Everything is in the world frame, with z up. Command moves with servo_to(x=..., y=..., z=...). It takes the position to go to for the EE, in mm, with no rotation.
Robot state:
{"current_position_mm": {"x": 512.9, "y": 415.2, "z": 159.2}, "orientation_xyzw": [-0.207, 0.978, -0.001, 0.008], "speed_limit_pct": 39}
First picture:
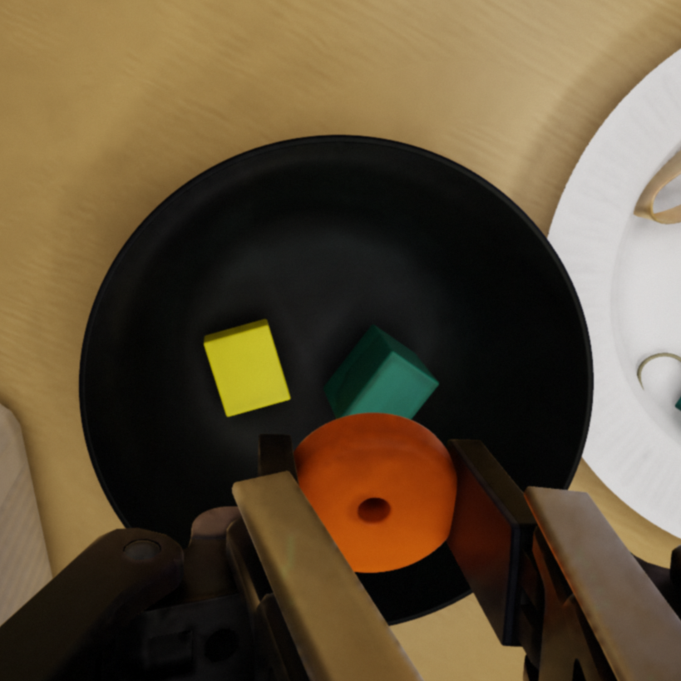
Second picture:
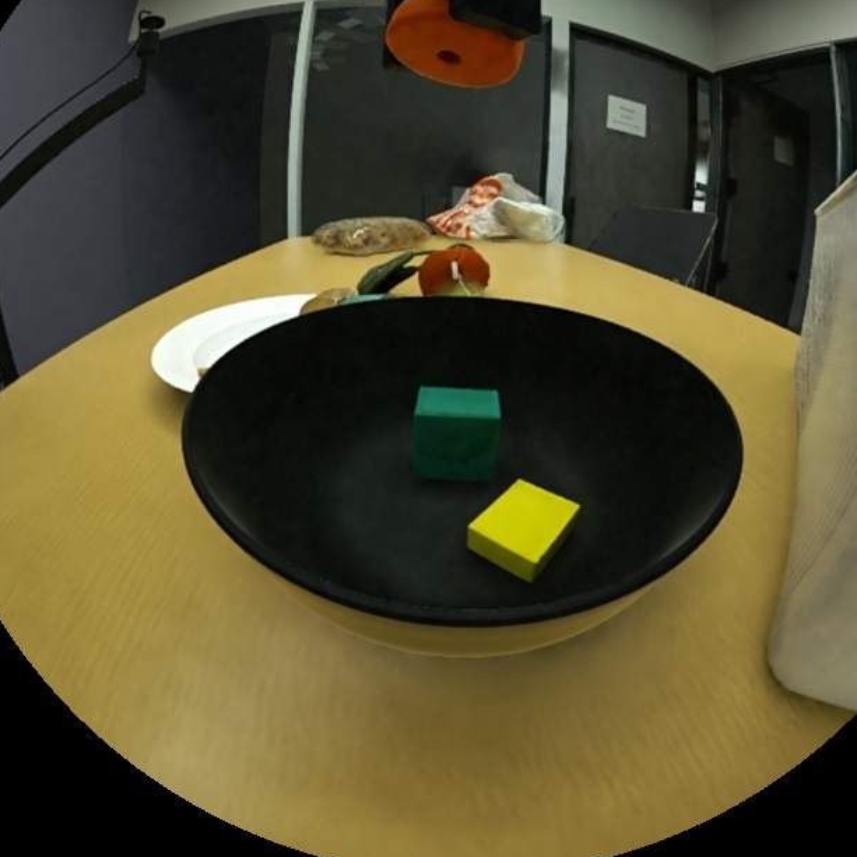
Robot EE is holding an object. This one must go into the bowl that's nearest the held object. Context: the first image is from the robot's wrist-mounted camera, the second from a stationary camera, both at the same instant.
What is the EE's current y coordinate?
415.2
